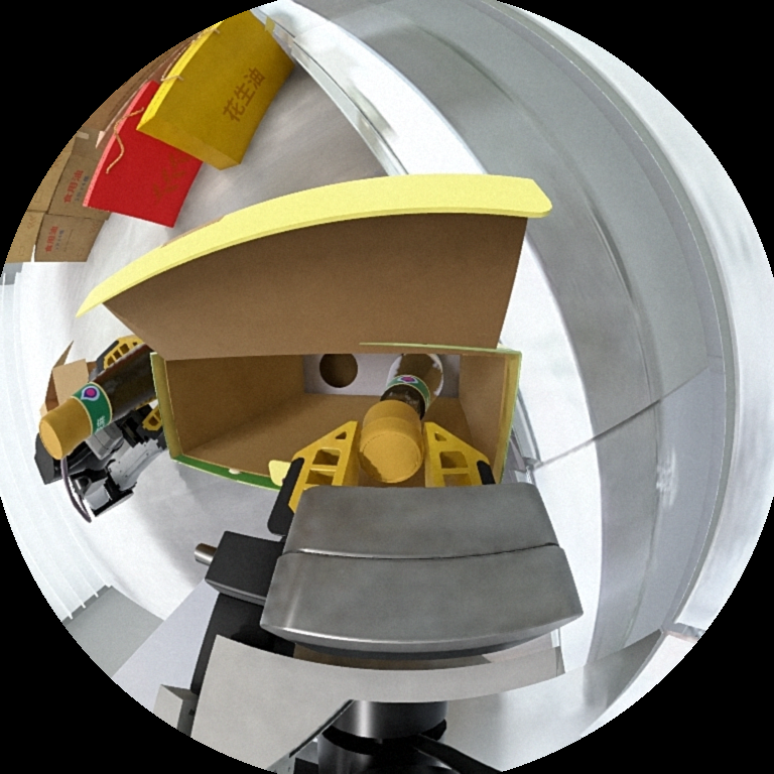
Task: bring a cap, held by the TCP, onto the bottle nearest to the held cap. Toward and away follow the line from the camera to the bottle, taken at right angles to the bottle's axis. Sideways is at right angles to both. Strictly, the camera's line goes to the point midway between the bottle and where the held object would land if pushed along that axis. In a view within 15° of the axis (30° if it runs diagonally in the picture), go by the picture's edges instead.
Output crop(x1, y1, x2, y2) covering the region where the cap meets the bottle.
crop(340, 360, 450, 470)
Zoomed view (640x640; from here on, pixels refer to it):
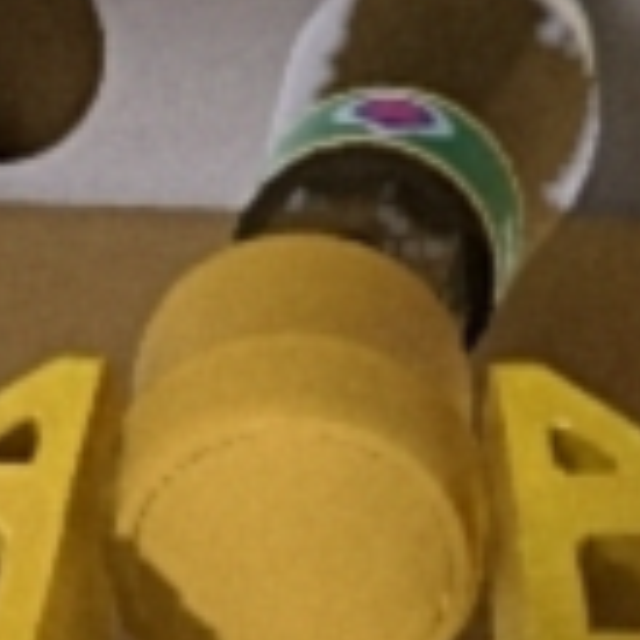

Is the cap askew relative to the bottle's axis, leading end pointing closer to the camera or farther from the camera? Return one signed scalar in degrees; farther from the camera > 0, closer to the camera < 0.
-3

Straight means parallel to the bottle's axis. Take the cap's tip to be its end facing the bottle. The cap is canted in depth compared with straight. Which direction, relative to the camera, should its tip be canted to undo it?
Away from the camera

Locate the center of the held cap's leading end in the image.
[302, 388]

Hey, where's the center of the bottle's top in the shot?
[324, 353]

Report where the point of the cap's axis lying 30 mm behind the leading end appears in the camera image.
[291, 550]

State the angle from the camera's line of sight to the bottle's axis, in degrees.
21°

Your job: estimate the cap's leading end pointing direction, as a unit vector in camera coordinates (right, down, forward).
[0.05, -0.32, 0.95]

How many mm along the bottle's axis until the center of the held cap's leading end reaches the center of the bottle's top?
12.6 mm

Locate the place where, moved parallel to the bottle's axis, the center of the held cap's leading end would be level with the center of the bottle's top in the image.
[321, 349]

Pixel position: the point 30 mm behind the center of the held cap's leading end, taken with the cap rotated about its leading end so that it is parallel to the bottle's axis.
[241, 510]
